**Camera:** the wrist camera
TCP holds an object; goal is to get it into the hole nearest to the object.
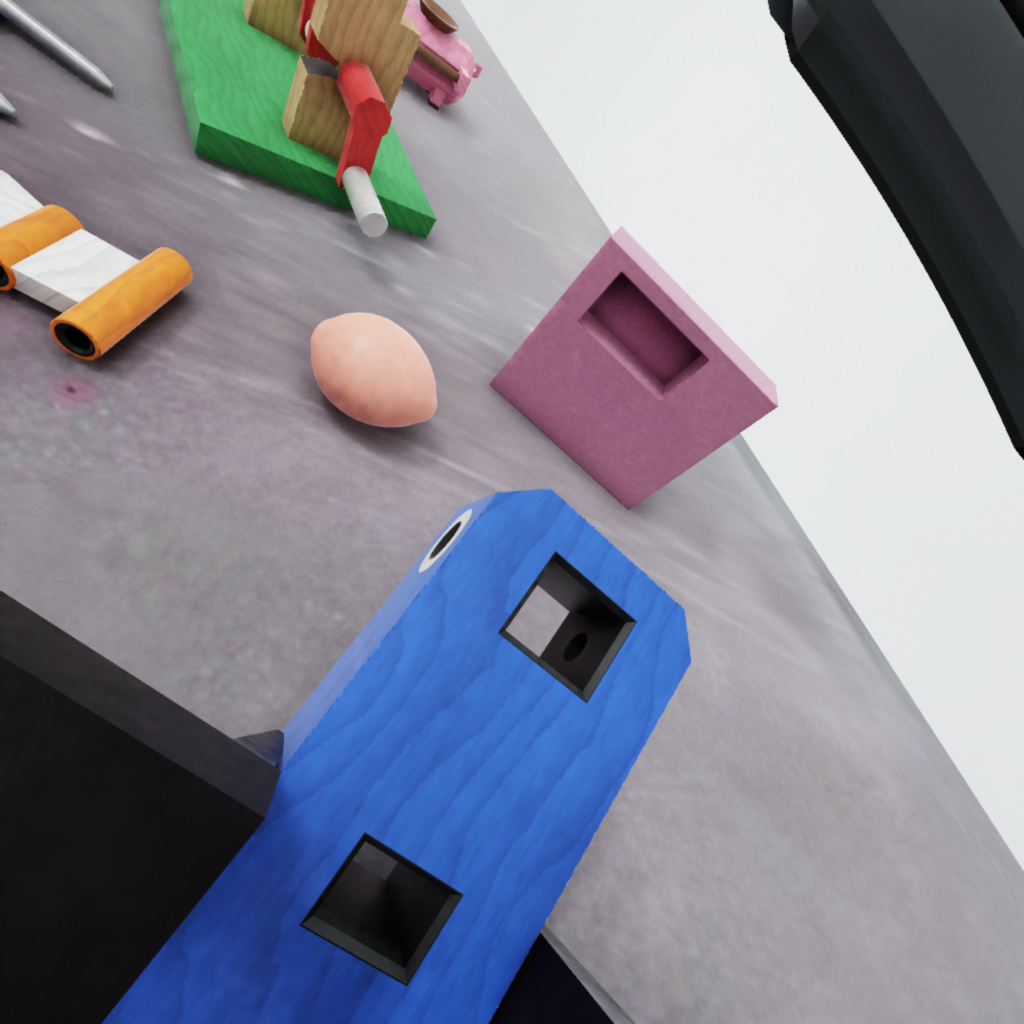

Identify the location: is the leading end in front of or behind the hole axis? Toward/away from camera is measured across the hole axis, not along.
In front
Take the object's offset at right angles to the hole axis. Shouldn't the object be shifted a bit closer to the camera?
No
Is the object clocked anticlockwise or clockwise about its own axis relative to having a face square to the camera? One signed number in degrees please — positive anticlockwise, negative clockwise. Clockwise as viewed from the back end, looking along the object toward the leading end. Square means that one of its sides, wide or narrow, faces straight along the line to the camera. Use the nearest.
-22.8
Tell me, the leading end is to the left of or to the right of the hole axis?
Right
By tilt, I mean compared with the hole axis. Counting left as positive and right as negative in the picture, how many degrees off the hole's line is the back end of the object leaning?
12.4°
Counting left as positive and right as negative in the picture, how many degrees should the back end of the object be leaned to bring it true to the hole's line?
-12.4°
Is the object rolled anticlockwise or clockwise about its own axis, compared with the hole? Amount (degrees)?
Clockwise, 2.6°
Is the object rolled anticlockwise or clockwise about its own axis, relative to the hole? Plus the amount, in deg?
Clockwise, 2.6°
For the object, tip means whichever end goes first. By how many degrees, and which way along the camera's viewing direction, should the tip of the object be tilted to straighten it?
29.1° away from the camera
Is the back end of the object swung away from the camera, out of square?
Yes
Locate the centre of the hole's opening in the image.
(642, 340)
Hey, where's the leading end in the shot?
(588, 552)
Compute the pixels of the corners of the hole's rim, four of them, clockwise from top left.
(621, 271), (709, 360), (660, 401), (577, 321)
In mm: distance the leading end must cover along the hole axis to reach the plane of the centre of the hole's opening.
165 mm
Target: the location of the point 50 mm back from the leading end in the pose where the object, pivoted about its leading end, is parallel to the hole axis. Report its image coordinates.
(517, 751)
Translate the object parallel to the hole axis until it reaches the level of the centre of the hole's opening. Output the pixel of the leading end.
(666, 327)
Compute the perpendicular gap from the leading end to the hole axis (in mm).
13 mm
